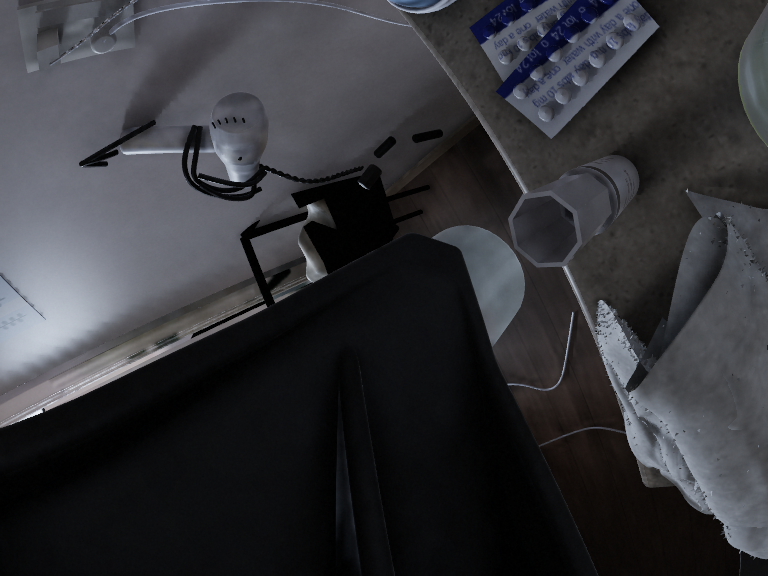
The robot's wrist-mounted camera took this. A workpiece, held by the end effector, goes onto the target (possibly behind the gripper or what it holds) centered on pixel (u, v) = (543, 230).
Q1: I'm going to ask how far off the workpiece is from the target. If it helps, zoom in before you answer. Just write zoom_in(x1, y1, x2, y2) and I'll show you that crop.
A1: zoom_in(350, 100, 620, 370)
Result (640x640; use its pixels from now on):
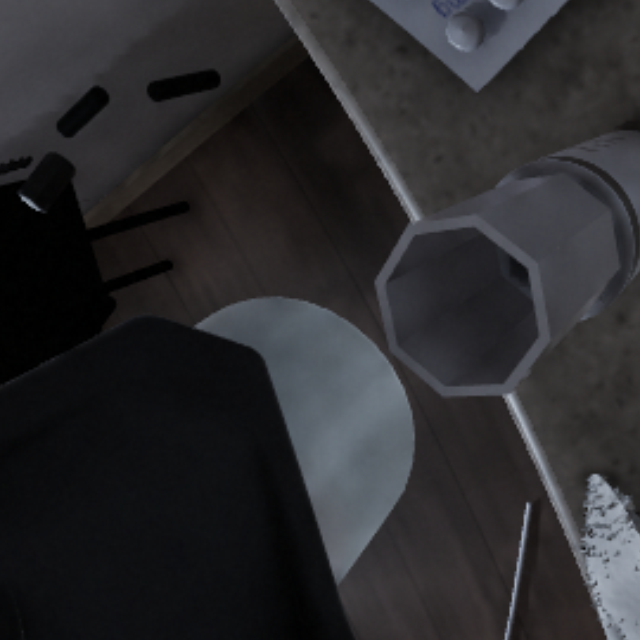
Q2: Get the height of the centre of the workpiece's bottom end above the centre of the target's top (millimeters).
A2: 23.2
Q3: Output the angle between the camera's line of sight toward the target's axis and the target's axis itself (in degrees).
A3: 26
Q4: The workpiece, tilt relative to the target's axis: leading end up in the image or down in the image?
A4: Up
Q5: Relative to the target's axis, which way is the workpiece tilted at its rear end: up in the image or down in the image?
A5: Down
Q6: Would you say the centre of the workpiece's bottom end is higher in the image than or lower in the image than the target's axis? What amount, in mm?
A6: 9.6 mm lower
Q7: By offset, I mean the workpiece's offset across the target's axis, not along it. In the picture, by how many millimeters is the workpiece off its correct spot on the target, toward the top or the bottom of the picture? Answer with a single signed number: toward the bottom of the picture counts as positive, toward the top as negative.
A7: +9.6 mm
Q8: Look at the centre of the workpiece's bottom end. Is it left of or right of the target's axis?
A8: Left
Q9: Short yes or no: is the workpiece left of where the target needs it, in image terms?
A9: Yes
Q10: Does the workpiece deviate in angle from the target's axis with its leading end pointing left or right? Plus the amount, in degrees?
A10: 7 deg left
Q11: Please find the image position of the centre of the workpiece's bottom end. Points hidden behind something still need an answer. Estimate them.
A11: (297, 415)
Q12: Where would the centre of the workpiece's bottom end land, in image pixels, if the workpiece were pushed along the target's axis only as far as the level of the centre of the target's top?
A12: (386, 355)
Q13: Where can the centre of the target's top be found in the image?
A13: (459, 309)
